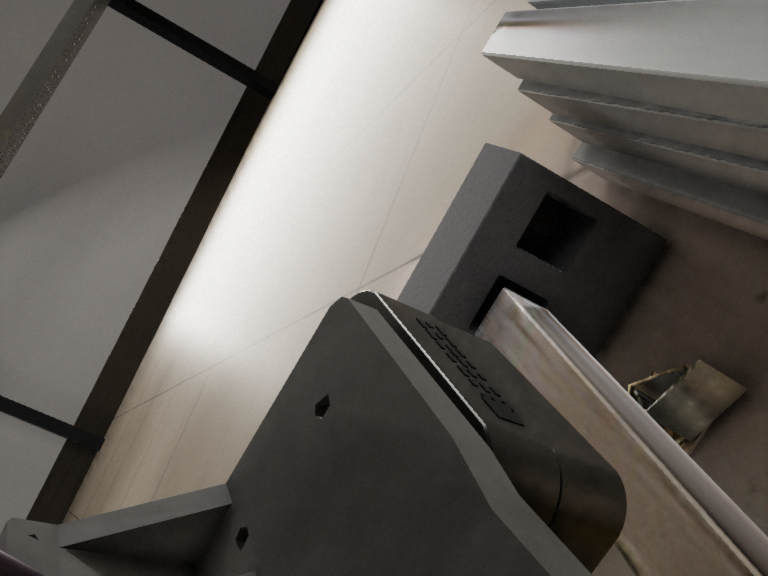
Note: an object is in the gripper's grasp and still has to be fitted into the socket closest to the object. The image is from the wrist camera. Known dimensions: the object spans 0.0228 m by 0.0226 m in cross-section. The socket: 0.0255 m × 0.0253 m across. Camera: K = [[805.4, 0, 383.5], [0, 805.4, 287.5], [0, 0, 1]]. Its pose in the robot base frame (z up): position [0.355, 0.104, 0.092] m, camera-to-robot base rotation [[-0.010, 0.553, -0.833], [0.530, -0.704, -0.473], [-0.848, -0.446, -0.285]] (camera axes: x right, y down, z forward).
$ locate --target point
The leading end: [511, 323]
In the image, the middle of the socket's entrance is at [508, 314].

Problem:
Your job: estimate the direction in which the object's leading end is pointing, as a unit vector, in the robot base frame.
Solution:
[-0.96, -0.30, 0.00]

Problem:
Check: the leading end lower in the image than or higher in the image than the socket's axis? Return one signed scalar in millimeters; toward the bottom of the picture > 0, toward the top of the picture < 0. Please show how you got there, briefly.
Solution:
Leading end at [511, 323], socket at [508, 314]
Gap along the axis ≈ 7.5 mm
Pushed straight in, it lands at [505, 317]
Its miss has a component of 2.5 px toward the bottom of the picture
Scale that way ≈ 2.34 px/mm
Offset = 2.5 / 2.34 = 1.1 mm
Answer: 1.1

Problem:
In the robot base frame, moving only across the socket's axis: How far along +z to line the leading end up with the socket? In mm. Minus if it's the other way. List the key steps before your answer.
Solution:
Move right ≈ 1.3 mm, along [-0.18, 0.47, -0.86]
Move toward the bottom of the picture ≈ -1.1 mm, along [0.31, -0.80, -0.51]
z: 1.3 × -0.86 + -1.1 × -0.51 = -0.6 mm
Answer: -0.6

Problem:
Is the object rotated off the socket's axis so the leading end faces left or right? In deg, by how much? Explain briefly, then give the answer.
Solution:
Leading end at [511, 323]
50 mm back along its center line: [554, 375]
If it were straight, that would be at [560, 366]
The difference has a component of 5.7 px left
At about 2.77 px/mm, that's 5.7 / 2.77 = 2.1 mm
Its tail end leans asin(2.1 / 50) = 2° that way, so its leading end points right
Answer: 2° right

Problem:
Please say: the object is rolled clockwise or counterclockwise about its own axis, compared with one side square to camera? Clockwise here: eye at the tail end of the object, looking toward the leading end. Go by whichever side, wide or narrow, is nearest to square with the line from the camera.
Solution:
counterclockwise

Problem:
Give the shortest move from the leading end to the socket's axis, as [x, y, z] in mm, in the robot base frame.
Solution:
[-0.6, 1.5, -0.6]

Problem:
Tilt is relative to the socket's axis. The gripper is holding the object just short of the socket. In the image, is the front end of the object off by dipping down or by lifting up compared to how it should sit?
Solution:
up

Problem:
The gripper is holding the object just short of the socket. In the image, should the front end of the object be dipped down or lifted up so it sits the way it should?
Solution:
down

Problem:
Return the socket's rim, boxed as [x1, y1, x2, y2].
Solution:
[467, 274, 549, 354]

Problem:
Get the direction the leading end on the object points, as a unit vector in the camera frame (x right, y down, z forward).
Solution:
[-0.14, -0.32, 0.94]

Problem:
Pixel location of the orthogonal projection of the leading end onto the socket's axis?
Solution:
[515, 320]
